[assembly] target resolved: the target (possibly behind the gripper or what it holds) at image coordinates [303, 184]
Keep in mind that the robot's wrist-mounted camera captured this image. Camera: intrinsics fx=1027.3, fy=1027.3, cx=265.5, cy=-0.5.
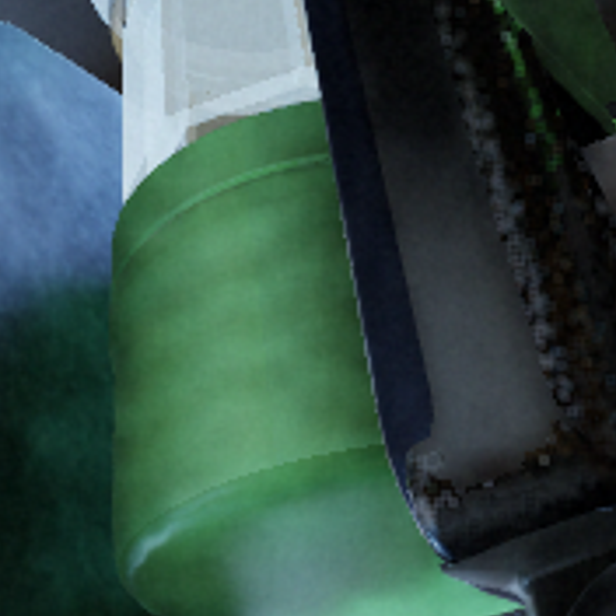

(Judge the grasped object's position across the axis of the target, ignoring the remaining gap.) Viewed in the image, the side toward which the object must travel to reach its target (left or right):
Left
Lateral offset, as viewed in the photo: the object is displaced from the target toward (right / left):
Right
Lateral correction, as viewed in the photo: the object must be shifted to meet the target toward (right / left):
Left
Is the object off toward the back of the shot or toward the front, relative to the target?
Toward the back
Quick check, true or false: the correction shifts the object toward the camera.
True
